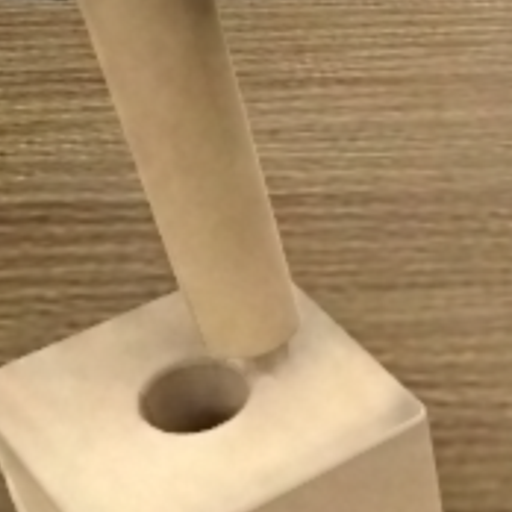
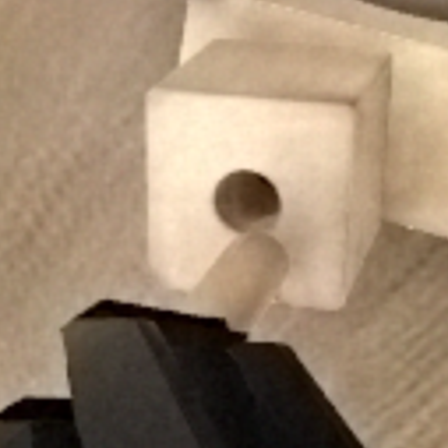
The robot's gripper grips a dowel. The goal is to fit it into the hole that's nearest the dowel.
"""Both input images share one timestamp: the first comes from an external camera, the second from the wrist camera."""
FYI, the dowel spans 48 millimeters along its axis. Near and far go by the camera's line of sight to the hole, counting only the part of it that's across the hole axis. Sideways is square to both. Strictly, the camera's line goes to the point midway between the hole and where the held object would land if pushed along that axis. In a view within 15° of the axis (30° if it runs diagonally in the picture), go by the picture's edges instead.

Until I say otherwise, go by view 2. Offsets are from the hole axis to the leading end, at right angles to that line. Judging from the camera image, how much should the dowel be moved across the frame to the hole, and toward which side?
2.3 mm toward the left

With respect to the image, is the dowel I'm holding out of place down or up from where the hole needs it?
down

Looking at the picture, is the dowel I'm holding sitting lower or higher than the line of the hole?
lower

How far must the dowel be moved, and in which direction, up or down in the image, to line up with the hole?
7.4 mm up
